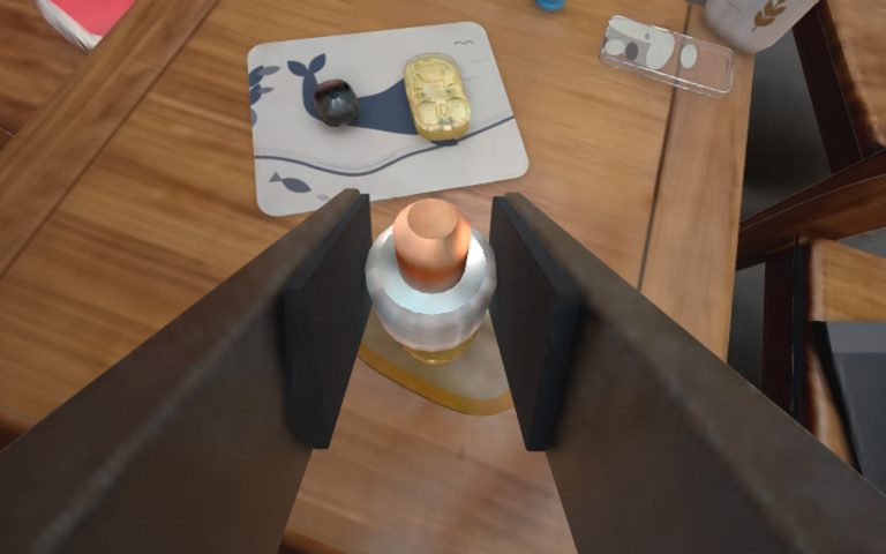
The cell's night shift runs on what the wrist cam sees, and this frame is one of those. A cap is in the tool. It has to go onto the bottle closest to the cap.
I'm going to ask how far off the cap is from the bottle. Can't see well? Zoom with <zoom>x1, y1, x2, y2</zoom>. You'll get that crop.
<zoom>280, 180, 540, 440</zoom>
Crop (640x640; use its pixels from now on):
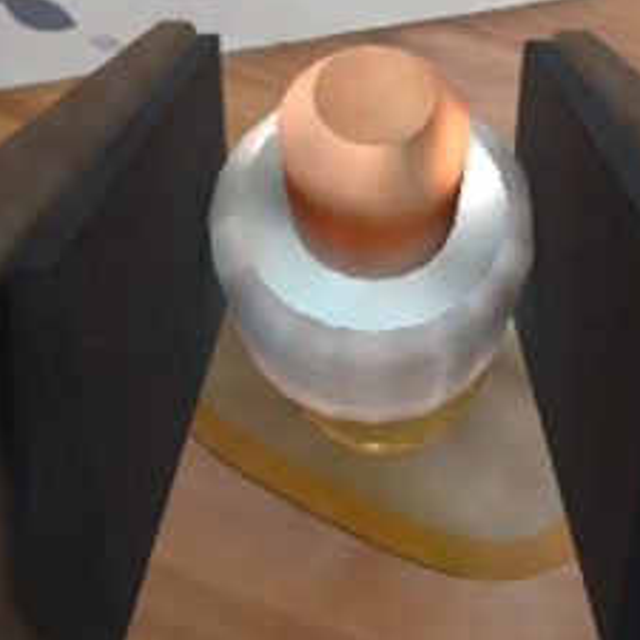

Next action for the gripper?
Swing the cap's rear end 9° toward the bottom of the picture, pivoting on its leading end. Move the cap 0.0019 m right and 0.0044 m toward the bottom of the picture. Then push it straight on.
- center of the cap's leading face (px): (373, 287)
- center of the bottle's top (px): (388, 338)
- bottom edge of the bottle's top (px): (387, 447)
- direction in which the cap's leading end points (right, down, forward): [-0.03, 0.45, 0.89]

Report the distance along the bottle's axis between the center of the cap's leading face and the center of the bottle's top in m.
Can't tell exactly when looking along the axis: roughly 0.0050 to 0.0160 m. A look from the side would settle it.
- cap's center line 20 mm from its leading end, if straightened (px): (377, 232)
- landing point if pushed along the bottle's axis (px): (372, 301)
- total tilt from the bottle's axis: 9°
